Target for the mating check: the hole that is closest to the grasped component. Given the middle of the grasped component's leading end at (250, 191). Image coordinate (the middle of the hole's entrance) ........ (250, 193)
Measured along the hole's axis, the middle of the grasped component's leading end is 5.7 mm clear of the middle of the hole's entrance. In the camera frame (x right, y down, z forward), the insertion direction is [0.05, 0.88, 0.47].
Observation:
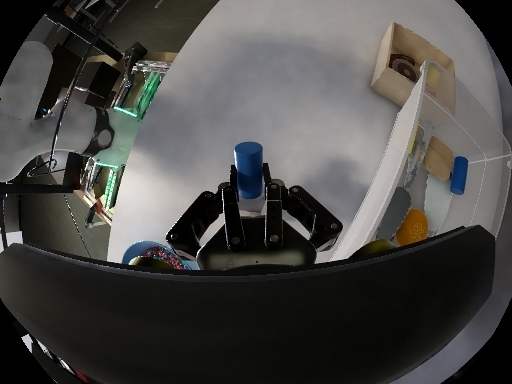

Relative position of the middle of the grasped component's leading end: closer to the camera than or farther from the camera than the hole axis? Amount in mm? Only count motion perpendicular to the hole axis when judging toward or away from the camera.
Can't tell exactly from this view: somewhere between 11.0 mm closer and 1.0 mm farther. I'd look again from closer, or from another side.
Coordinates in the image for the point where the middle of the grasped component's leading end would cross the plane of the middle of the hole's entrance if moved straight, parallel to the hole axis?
(251, 195)
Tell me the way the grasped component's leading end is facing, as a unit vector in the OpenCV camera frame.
[0.02, 0.76, 0.65]
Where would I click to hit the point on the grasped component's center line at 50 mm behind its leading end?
(248, 153)
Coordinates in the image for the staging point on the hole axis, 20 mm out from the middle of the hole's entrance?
(249, 178)
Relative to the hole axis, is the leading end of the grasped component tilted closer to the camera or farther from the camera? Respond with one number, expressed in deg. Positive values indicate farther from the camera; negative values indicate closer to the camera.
13
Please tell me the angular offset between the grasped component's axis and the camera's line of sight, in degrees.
49°
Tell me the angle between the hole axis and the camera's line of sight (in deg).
61°
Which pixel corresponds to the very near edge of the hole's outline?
(251, 200)
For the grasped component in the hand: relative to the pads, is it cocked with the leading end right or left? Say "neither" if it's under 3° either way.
neither
